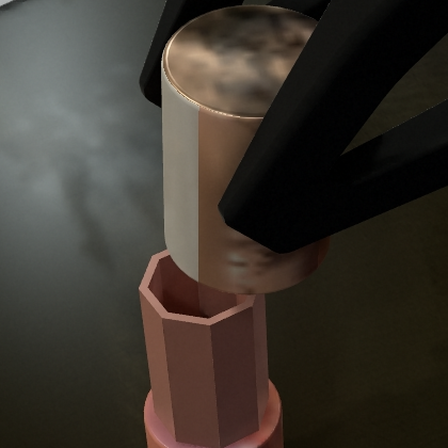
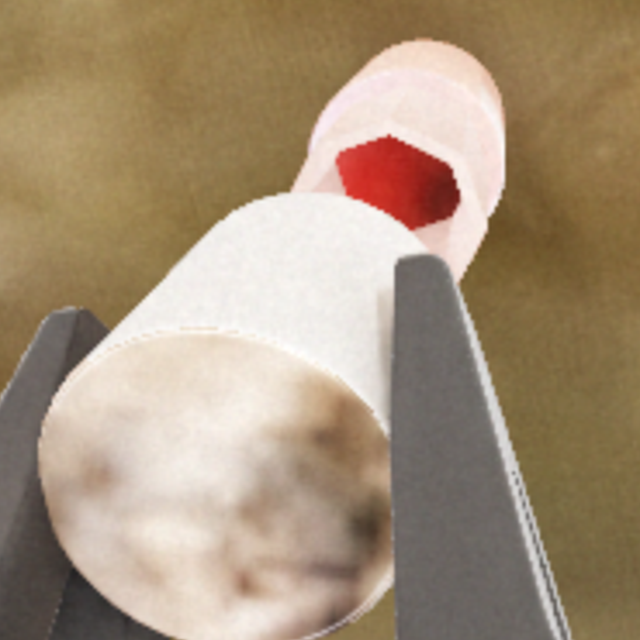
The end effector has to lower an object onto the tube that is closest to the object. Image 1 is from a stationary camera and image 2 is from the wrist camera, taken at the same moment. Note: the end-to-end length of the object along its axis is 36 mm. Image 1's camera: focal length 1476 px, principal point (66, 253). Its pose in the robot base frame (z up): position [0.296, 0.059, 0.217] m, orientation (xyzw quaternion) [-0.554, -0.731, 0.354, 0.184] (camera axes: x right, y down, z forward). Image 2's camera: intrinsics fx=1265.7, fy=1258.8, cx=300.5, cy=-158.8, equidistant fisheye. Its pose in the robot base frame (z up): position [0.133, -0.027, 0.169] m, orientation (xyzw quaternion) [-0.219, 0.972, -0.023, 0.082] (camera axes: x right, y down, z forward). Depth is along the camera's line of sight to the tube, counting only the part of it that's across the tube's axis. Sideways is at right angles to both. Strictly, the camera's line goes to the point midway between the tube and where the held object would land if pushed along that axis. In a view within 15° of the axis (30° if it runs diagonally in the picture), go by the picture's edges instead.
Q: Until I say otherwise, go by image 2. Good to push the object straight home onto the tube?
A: Not yet. Swing the object's rear end 4° toward the viewer, pivoting on its leading end. Move the object 2 mm to the right and 9 mm toward the viewer. Then guide it straight on.
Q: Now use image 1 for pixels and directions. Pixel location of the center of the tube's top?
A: (200, 280)
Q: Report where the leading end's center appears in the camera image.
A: (246, 236)
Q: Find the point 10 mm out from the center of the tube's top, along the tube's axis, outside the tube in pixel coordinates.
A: (196, 236)
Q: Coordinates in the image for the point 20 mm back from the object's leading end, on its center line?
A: (250, 141)
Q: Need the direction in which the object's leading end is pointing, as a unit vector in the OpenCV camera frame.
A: [0.06, 0.70, 0.71]
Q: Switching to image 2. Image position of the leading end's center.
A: (315, 323)
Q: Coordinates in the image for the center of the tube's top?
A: (383, 220)
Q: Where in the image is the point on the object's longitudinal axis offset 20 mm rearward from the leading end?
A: (268, 409)
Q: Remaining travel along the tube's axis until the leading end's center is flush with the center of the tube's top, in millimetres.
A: 13 mm
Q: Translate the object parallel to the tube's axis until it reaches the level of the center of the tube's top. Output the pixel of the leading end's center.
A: (332, 286)
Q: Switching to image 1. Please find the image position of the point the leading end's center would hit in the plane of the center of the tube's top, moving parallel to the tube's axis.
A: (250, 293)
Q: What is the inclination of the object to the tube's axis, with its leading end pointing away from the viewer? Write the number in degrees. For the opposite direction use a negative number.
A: +2
